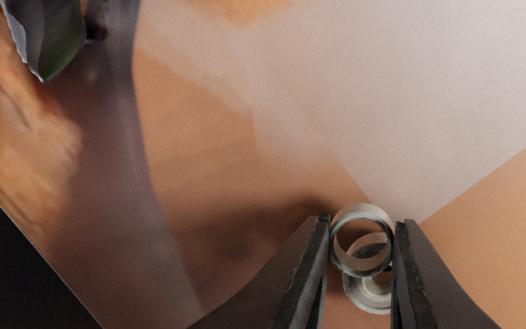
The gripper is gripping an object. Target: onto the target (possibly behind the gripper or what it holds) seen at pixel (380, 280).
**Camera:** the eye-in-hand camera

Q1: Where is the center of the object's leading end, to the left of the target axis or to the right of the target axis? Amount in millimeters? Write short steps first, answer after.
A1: Leading end at x=362, y=233, target at x=380, y=280
Gap along the axis ≈ 1.9 mm
Pushed straight on, it lands at x=362, y=229
Its miss has a component of 18.2 px to the left
Scale that way ≈ 3.6 px/mm
Offset = 18.2 / 3.6 = 5.1 mm
=> 5.1 mm left
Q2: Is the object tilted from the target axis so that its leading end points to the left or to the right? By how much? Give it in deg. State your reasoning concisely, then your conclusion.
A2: Leading end at x=362, y=233
10 mm back along its center line: x=360, y=252
If it were straight, that would be at x=360, y=252
The difference has a component of 0.7 px to the left
At about 4.1 px/mm, that's 0.7 / 4.1 = 0.2 mm
Its rear end leans asin(0.2 / 10) = 1° that way, so its leading end points to the right
=> 1° right
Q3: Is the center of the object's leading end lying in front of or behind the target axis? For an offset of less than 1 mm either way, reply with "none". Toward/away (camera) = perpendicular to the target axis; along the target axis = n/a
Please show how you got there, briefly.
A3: Leading end at x=362, y=233, target at x=380, y=280
Gap along the axis ≈ 1.9 mm
Pushed straight on, it lands at x=362, y=229
Its miss has a component of 50.2 px toward the viewer
Scale that way ≈ 3.4 px/mm
Offset = 50.2 / 3.4 = 14.8 mm
=> In front
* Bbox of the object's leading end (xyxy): [329, 202, 394, 263]
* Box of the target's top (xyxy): [341, 244, 418, 315]
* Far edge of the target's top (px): x=380, y=316
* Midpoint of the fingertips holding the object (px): x=361, y=237
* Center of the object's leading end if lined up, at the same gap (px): x=380, y=284
